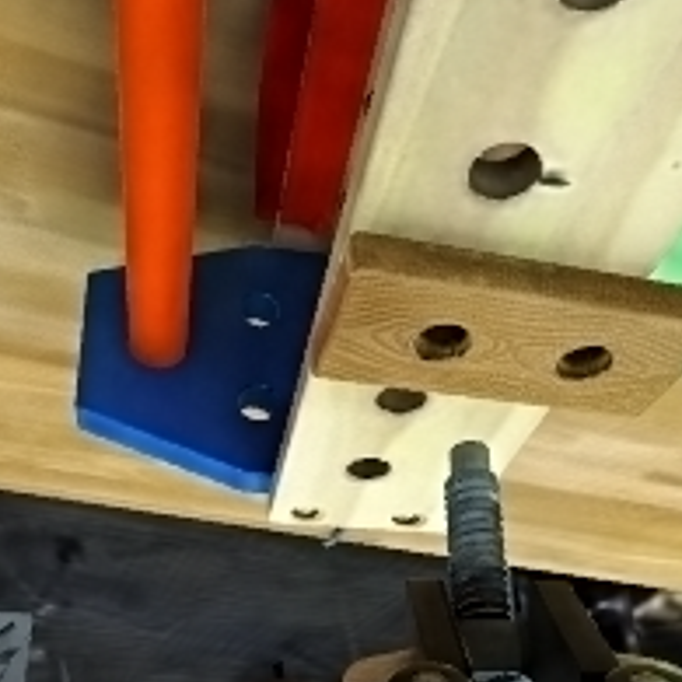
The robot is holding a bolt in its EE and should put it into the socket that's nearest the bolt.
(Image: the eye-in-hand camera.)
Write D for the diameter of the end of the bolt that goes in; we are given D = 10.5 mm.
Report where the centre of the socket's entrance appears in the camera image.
[442, 343]
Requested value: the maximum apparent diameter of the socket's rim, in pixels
58 px
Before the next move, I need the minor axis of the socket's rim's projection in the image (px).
34 px
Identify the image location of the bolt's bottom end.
[469, 450]
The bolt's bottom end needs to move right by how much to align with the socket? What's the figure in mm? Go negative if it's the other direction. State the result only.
-4.0
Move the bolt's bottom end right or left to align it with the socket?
Left
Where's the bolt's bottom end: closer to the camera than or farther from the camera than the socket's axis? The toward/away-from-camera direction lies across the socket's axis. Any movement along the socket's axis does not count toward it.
Closer
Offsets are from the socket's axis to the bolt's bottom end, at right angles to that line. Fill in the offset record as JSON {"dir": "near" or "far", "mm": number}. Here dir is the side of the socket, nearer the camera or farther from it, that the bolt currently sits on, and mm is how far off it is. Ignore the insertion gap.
{"dir": "near", "mm": 8.5}
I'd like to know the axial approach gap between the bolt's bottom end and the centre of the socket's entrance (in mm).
33.1 mm
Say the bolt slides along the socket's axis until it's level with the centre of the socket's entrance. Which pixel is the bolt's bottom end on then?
[458, 318]
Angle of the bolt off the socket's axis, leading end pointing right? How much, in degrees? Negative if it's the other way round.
0
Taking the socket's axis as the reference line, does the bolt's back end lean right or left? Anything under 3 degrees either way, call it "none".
none
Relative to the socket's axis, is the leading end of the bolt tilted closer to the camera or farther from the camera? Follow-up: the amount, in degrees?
Farther, 5 degrees
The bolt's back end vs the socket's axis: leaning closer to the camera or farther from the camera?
Closer
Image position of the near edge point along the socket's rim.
[441, 325]
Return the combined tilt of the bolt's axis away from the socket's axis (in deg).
5 degrees
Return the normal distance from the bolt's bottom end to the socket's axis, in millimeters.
9.4 mm
